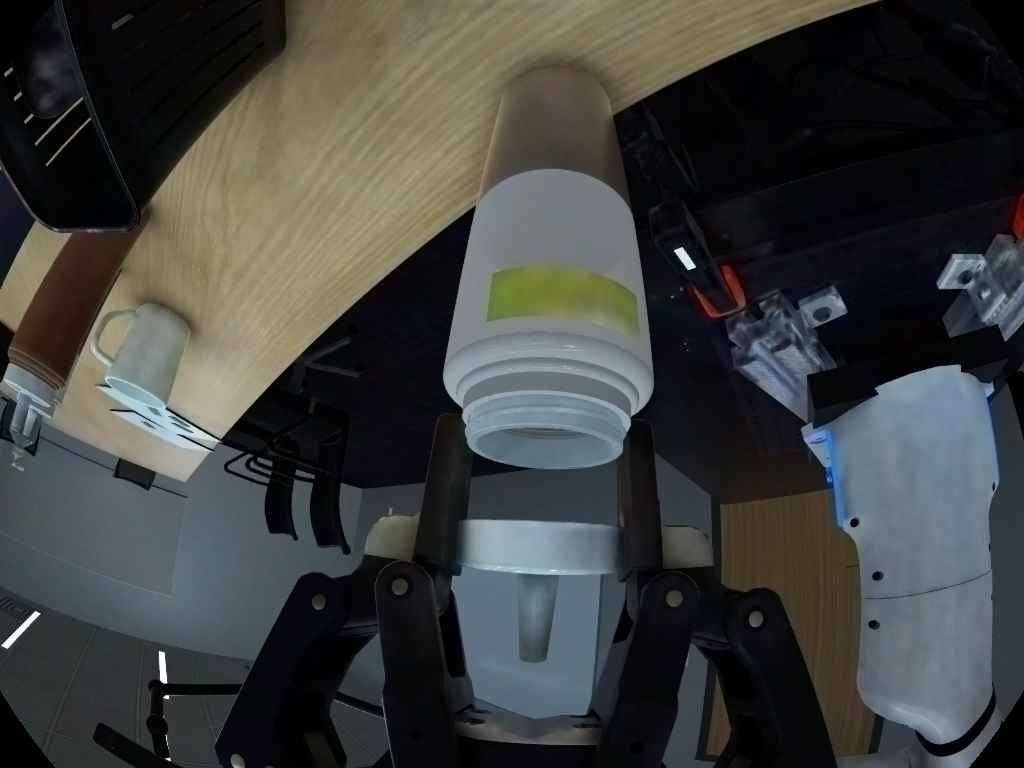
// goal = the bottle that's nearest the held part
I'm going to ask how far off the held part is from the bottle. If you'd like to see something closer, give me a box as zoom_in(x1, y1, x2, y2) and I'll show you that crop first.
zoom_in(320, 350, 650, 680)
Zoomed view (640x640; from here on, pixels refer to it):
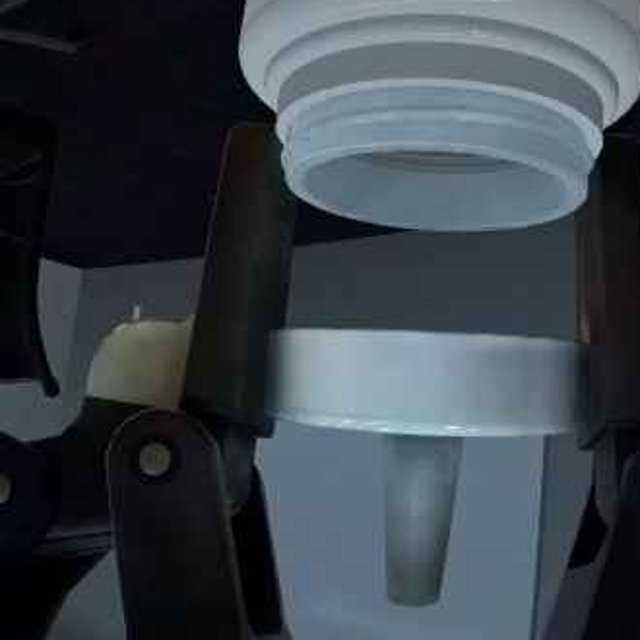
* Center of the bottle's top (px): (435, 196)
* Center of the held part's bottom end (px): (428, 342)
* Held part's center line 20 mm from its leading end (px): (419, 499)
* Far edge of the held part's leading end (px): (427, 351)
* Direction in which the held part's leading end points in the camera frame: [0.06, -0.92, 0.40]
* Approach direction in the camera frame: [0.08, -0.90, 0.43]
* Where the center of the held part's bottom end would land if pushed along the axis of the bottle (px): (435, 228)
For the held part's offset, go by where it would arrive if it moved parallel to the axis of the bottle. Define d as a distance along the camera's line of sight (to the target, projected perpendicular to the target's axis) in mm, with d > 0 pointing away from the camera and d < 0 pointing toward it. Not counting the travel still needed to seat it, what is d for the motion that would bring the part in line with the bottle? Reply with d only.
-15.0
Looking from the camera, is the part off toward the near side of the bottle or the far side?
Far side
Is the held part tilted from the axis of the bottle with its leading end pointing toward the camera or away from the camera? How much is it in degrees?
2.1° toward
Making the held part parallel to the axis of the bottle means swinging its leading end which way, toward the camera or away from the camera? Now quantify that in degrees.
2.1° away
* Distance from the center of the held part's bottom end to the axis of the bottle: 15.0 mm
